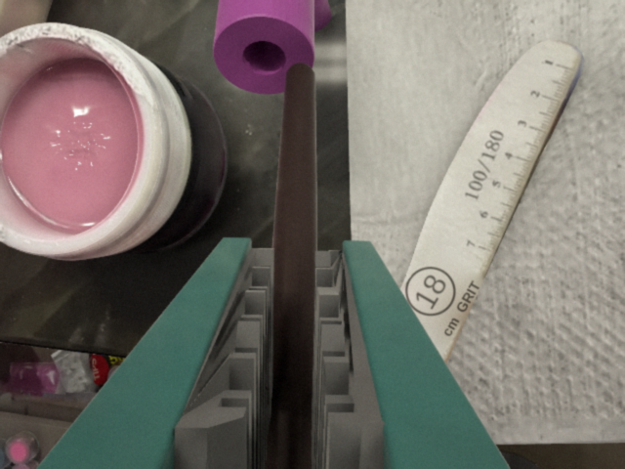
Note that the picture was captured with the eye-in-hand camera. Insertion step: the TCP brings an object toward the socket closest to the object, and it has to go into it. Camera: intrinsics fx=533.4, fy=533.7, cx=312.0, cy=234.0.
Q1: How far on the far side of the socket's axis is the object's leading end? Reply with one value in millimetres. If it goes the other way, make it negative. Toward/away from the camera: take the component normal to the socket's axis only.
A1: -2.4

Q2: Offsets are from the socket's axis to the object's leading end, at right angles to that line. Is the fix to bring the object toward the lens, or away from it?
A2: Away from the lens, 2.4 mm.

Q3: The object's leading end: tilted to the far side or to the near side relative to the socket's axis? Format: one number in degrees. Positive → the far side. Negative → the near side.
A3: 0

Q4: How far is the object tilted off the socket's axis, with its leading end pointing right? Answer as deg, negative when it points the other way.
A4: 1
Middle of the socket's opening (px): [264, 58]
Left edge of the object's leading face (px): [286, 69]
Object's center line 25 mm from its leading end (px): [297, 161]
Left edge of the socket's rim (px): [242, 57]
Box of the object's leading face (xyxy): [286, 59, 314, 80]
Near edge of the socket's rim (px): [263, 40]
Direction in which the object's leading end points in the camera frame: [0.01, -0.87, 0.49]
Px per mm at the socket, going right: 4.4
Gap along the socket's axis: 5.7 mm
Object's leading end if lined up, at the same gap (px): [263, 76]
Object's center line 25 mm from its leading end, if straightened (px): [300, 161]
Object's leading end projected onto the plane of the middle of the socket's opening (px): [300, 52]
